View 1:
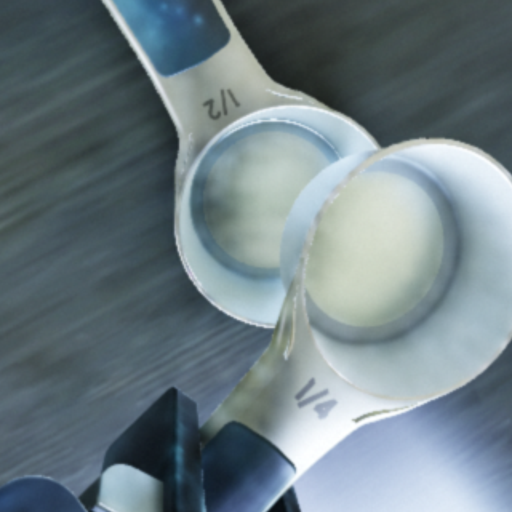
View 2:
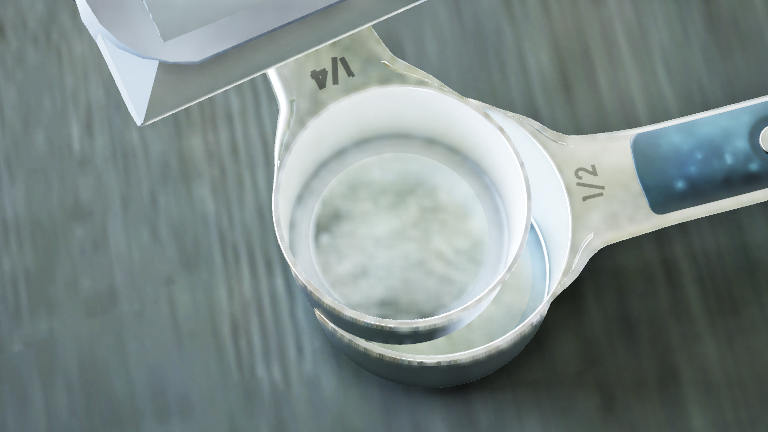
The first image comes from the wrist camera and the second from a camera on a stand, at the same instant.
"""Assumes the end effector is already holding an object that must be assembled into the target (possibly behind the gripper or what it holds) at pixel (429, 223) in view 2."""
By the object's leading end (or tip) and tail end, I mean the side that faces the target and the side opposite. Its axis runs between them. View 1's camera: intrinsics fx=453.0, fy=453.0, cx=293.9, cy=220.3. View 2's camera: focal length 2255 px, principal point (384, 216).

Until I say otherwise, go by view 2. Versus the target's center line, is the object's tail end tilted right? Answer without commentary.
yes
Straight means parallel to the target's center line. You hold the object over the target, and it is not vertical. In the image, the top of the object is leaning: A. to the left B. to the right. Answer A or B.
B
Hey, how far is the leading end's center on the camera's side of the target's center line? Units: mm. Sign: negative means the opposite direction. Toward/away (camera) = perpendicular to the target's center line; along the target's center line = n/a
14.4
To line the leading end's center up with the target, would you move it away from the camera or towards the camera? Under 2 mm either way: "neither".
away
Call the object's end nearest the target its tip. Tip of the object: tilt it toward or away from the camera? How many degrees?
Toward, 4°
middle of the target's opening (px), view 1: (293, 221)
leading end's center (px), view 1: (373, 250)
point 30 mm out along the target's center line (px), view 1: (321, 248)
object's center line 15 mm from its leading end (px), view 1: (402, 264)
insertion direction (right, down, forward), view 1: [-0.23, -0.22, 0.95]
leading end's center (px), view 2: (398, 238)
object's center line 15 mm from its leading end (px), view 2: (400, 217)
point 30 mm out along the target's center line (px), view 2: (428, 174)
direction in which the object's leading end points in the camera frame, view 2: [-0.02, 0.33, 0.94]
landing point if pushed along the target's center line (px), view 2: (401, 278)
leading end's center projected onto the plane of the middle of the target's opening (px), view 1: (341, 227)
